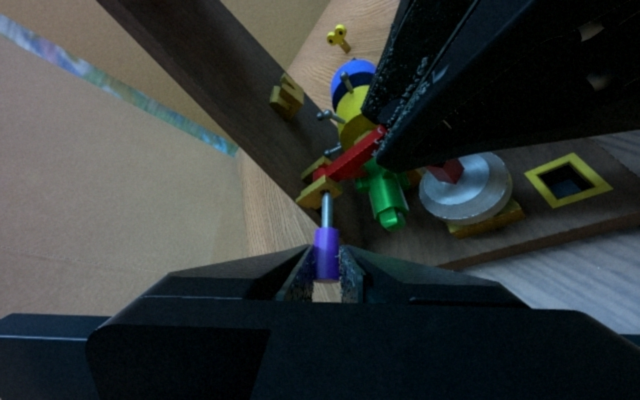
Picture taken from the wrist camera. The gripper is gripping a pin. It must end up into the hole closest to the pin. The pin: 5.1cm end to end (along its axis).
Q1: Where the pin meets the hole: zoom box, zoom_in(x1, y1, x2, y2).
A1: zoom_in(280, 150, 380, 250)
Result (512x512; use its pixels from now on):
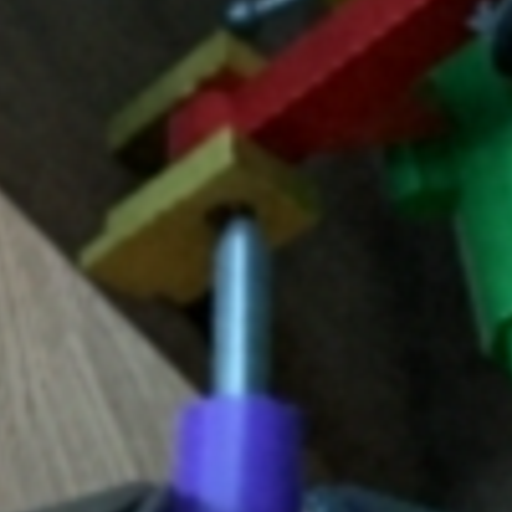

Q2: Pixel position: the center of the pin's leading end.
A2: (243, 223)

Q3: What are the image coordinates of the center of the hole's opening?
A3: (231, 223)

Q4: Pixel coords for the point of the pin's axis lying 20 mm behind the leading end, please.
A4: (240, 376)

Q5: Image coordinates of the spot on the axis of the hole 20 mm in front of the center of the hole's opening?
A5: (240, 364)

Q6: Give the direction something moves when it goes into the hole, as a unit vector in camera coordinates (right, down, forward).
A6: [-0.04, -0.80, 0.59]

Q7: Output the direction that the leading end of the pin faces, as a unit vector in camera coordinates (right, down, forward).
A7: [0.03, -0.86, 0.51]

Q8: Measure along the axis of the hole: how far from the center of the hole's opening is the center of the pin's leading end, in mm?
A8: 1.8 mm

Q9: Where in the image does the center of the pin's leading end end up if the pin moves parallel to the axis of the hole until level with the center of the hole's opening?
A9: (242, 211)

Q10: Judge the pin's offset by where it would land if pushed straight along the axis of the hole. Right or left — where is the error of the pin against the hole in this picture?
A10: Right

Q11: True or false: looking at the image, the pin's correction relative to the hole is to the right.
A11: False

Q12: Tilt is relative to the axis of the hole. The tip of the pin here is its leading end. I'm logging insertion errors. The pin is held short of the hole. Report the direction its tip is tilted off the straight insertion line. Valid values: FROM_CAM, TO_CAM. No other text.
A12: TO_CAM

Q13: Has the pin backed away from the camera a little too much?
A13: No

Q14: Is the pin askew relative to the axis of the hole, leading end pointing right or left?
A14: right

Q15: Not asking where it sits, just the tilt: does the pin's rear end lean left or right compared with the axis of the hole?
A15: left
